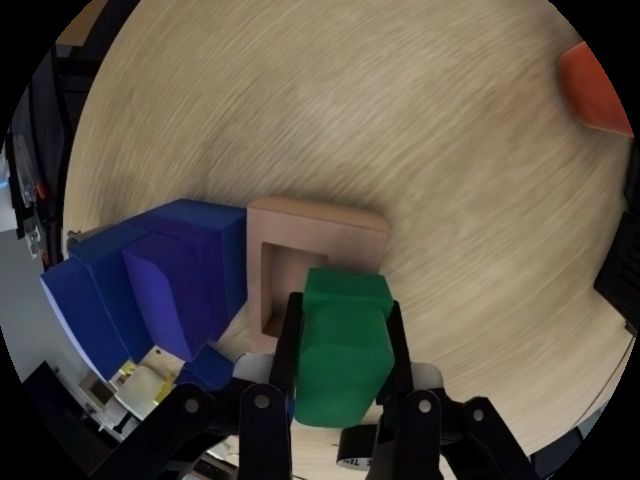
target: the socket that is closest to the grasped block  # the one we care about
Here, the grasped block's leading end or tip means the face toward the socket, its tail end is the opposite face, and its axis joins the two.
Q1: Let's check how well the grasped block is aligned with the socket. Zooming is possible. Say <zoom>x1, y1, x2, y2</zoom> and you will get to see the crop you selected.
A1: <zoom>220, 170, 490, 440</zoom>
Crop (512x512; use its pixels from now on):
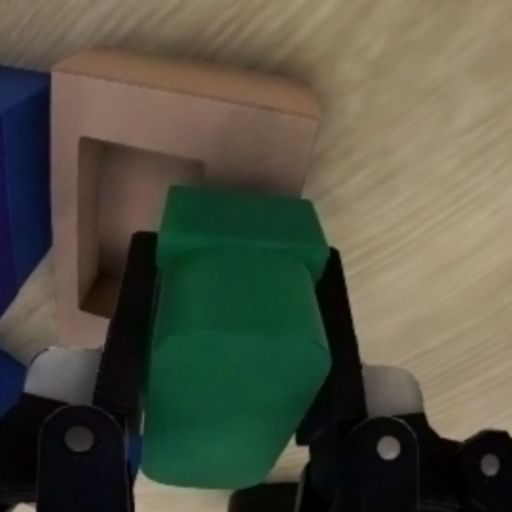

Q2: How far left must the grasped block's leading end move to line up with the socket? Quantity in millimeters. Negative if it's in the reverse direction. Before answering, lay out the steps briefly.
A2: Leading end at [220, 299], socket at [131, 249]
Gap along the axis ≈ 13.7 mm
Pushed straight in, it lands at [226, 265]
Its miss has a component of 96.2 px right
Scale that way ≈ 3.61 px/mm
Offset = 96.2 / 3.61 = 26.6 mm
Final answer: 26.6

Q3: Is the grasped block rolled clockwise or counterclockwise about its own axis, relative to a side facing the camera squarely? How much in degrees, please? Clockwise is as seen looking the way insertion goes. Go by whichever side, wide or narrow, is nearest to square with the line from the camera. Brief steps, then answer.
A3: Across its leading end, its midline runs from [157, 292] to [282, 304]
Square to the camera, that would run from [157, 299] to [283, 297]
So it's rolled about 9° clockwise
Final answer: clockwise, 9 degrees

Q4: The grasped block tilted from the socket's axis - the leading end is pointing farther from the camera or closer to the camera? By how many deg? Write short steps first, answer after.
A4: Leading end at [220, 299]
30 mm back along its center line: [221, 398]
If it were straight, that would be at [202, 397]
The difference has a component of 3.2 px closer to the camera
At about 2.77 px/mm, that's 3.2 / 2.77 = 1.2 mm
Its tail end leans asin(1.2 / 30) = 2° that way, so its leading end points farther from the camera
Final answer: farther, 2 degrees

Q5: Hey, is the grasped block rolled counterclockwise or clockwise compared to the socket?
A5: counterclockwise

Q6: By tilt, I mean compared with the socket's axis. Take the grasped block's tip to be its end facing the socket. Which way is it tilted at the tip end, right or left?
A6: left

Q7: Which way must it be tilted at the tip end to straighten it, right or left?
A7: right

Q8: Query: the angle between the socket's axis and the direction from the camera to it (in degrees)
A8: 41 degrees

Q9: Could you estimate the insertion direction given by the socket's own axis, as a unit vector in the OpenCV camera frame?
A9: [0.18, -0.36, 0.91]

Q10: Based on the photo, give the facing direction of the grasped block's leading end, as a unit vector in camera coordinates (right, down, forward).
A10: [0.05, -0.36, 0.93]

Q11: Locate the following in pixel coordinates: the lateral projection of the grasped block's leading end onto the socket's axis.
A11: [116, 280]
